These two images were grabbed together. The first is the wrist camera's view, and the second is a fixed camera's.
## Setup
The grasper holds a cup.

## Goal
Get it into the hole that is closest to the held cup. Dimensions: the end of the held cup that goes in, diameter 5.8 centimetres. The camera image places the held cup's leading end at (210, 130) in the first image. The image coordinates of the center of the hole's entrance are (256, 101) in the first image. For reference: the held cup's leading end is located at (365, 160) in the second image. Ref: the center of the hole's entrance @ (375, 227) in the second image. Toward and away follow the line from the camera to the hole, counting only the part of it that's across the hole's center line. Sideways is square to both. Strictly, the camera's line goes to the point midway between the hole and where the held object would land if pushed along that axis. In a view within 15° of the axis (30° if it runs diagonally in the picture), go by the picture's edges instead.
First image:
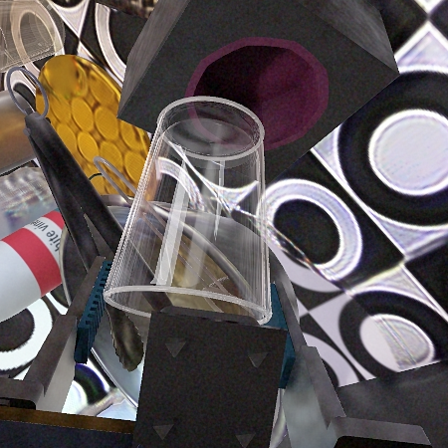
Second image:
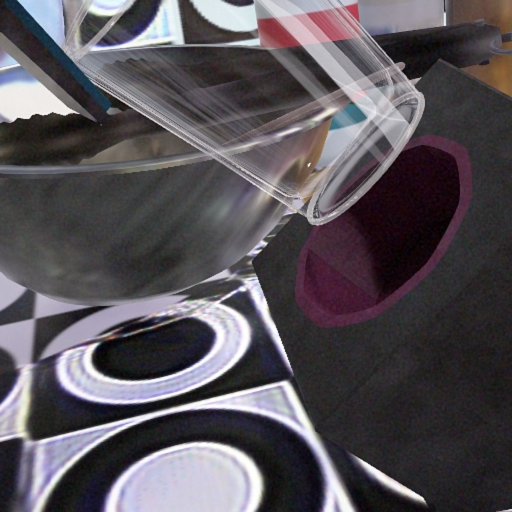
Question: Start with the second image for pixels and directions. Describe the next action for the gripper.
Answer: Swing the cup's rear end 13° closer to the camera, pivoting on its leading end. Shift the cup 13.2 mm down in the image and 20.5 mm closer to the camera. Then push it straight in.
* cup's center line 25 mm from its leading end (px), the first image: (204, 175)
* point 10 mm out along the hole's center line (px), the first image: (257, 116)
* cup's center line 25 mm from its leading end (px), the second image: (304, 108)
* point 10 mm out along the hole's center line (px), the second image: (352, 208)
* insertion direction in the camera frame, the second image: [0.73, 0.53, 0.43]
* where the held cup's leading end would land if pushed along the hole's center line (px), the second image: (379, 172)
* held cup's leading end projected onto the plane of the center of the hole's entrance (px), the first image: (210, 120)
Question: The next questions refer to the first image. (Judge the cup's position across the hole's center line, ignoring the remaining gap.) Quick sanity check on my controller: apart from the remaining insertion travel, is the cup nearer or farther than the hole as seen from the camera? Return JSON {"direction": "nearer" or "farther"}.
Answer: {"direction": "farther"}
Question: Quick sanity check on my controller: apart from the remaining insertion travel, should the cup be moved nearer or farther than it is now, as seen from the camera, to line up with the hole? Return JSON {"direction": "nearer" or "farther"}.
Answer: {"direction": "nearer"}
